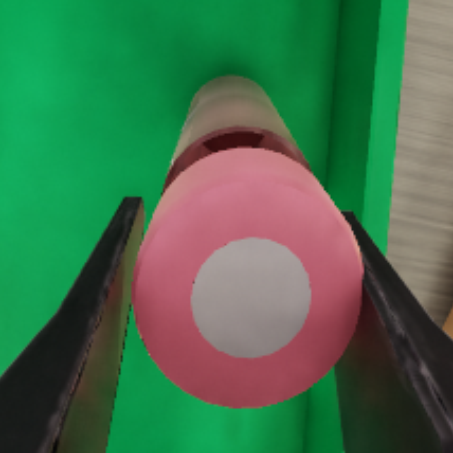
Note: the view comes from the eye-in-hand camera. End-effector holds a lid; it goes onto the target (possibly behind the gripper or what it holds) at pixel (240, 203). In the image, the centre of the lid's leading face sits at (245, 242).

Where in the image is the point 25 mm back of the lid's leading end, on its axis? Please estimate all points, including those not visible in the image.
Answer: (251, 297)
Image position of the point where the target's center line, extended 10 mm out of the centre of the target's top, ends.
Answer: (242, 219)
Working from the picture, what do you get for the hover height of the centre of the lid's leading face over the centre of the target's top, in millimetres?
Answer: 15 mm
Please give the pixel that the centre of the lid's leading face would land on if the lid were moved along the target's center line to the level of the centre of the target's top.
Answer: (242, 216)
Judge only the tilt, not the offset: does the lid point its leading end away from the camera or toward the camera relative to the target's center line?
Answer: Away
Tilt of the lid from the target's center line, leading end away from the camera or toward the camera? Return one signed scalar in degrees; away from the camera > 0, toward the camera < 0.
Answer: 3
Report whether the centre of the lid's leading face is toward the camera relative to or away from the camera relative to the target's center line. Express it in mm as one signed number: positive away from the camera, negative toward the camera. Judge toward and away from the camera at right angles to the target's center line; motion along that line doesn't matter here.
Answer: 3
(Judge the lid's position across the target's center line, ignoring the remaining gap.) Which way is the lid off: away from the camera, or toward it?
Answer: away
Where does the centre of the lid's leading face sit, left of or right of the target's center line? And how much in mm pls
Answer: 0 mm
